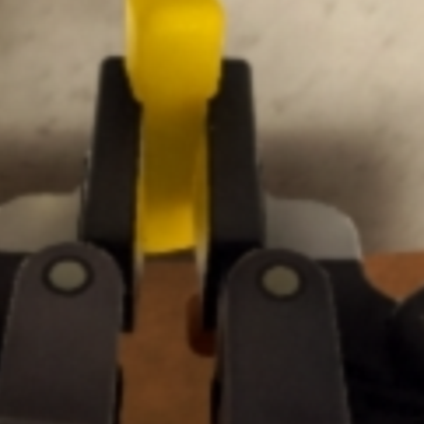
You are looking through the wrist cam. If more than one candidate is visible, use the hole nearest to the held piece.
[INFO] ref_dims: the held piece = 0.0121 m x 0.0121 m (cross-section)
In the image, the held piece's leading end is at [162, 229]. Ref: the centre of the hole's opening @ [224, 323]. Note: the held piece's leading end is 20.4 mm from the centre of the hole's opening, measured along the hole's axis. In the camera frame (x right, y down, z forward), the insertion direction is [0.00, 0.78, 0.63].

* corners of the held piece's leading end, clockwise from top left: [124, 210], [186, 200], [201, 250], [137, 260]
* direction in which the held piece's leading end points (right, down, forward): [-0.01, 0.78, 0.63]
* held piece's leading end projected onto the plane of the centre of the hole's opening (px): [160, 292]
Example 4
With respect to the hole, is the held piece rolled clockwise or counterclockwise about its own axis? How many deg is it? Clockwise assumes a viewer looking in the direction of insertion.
11° counterclockwise
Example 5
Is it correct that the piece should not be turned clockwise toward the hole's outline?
No
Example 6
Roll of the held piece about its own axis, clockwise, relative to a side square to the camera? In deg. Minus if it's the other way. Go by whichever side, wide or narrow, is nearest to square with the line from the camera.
-15
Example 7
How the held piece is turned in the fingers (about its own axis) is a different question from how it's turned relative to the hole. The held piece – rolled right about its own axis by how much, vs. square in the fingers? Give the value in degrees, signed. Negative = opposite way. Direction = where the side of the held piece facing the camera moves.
+14
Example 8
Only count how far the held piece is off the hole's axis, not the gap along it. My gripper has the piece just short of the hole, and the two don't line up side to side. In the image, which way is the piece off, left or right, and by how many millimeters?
Left, 12.8 mm
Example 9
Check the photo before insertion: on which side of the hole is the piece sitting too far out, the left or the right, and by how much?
The left, 12.8 mm
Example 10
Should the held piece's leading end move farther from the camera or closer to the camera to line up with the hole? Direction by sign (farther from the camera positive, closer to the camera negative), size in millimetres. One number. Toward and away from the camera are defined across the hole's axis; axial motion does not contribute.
-5.8
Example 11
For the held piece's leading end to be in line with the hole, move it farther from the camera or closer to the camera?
closer
